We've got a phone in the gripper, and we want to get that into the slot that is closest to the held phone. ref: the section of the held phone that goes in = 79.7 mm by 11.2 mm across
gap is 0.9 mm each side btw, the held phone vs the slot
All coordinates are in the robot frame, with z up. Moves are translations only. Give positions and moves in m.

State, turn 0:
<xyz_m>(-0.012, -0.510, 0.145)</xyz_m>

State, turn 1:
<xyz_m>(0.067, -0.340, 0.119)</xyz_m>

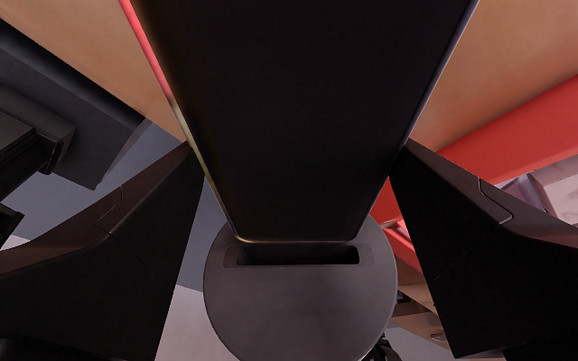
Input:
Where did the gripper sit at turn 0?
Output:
(-0.012, -0.510, 0.145)
